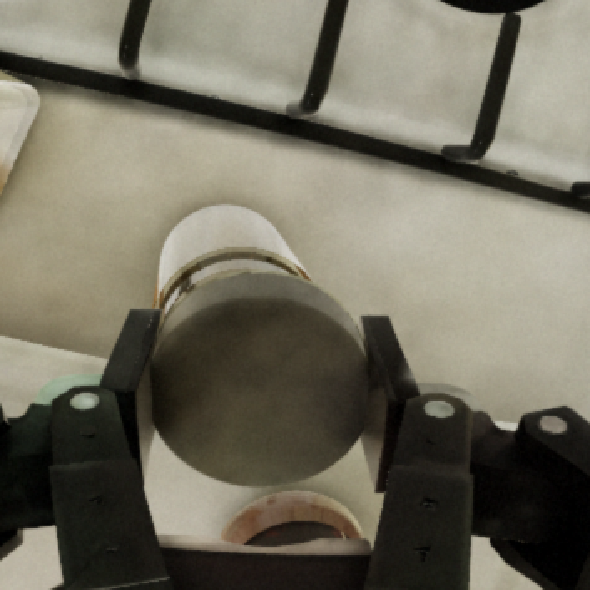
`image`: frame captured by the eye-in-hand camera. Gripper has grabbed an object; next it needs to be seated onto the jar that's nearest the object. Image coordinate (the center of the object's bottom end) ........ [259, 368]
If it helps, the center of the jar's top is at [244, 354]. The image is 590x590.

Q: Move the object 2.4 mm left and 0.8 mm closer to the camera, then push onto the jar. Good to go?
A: Not yet. Swing the object's back end 7.6° right and 6.5° closer to the camera, pivoting on its leading end. Then make that move, and guide it straight on.
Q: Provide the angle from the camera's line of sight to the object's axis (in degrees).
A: 29.5°
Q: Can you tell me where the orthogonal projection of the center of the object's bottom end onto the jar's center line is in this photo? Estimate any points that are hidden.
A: [247, 367]
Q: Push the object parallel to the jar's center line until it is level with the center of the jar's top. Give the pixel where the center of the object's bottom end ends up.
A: [256, 354]
